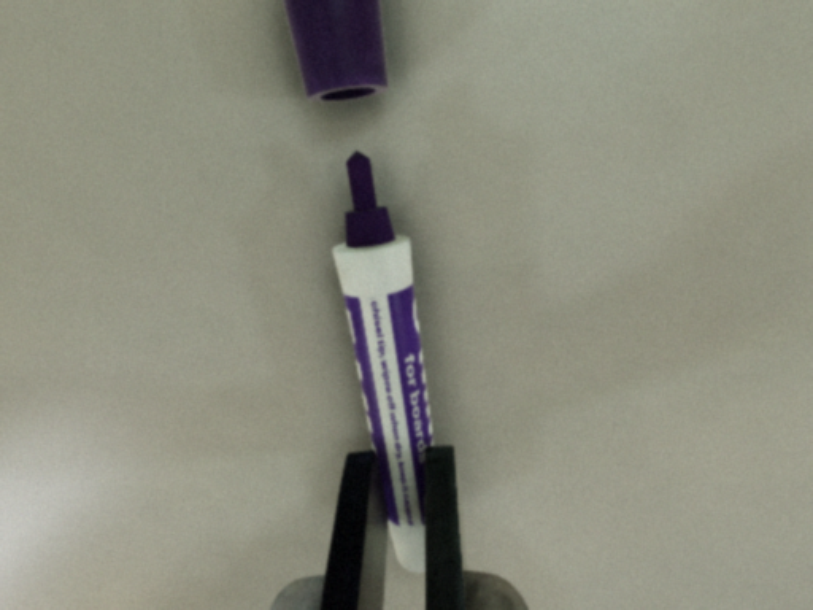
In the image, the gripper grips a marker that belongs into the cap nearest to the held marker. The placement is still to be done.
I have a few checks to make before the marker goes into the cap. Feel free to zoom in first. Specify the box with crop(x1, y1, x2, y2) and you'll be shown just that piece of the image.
crop(230, 40, 500, 310)
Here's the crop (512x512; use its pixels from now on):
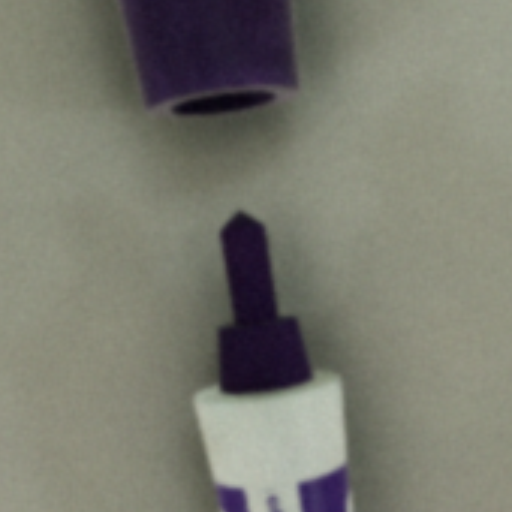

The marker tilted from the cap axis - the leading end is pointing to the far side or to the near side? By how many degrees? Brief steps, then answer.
Leading end at (239, 208)
30 mm back along its center line: (281, 474)
If it were straight, that would be at (284, 471)
The difference has a component of 1.7 px to the near side
At about 2.45 px/mm, that's 1.7 / 2.45 = 0.7 mm
Its back end leans asin(0.7 / 30) = 1° that way, so its leading end points to the far side
=> 1° to the far side

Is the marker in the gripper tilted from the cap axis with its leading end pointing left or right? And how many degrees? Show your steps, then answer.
Leading end at (239, 208)
30 mm back along its center line: (281, 474)
If it were straight, that would be at (284, 471)
The difference has a component of 3.0 px left
At about 8.28 px/mm, that's 3.0 / 8.28 = 0.4 mm
Its back end leans asin(0.4 / 30) = 1° that way, so its leading end points right
=> 1° right

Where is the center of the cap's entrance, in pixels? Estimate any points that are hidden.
(223, 103)

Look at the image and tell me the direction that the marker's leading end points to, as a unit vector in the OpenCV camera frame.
[-0.13, -0.94, -0.32]

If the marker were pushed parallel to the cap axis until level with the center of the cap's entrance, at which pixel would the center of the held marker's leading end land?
(220, 99)
